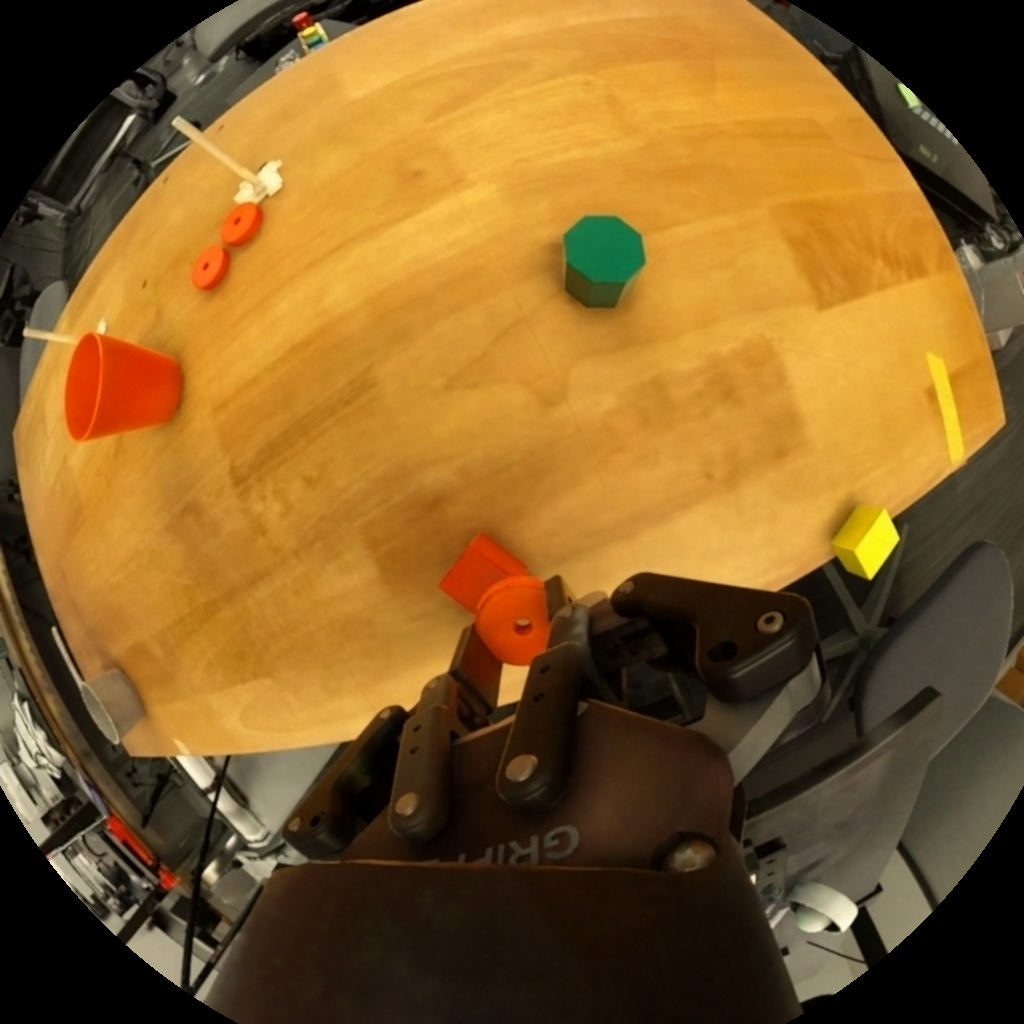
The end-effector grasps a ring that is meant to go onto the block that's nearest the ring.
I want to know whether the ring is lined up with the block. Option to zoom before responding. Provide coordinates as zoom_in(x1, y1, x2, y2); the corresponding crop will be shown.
zoom_in(400, 460, 660, 720)
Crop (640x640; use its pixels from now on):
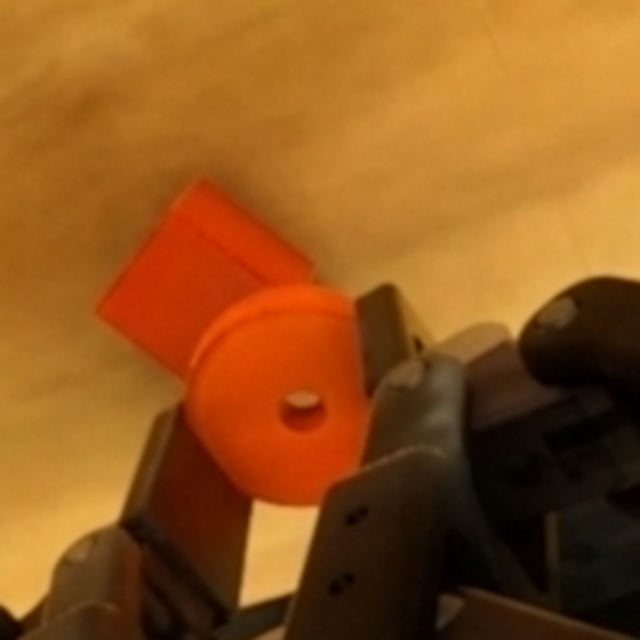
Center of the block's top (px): (195, 313)
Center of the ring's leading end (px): (300, 386)
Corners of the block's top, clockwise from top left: (170, 207), (306, 311), (220, 411), (89, 313)
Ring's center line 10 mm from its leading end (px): (299, 413)
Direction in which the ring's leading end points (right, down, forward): [0.03, -0.18, 0.98]
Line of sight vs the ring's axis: 26°
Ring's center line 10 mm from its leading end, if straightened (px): (295, 412)
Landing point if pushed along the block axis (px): (311, 330)
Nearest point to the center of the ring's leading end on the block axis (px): (168, 366)
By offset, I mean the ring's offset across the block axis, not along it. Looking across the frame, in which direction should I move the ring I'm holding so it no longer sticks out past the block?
To the left.
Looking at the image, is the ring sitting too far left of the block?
No
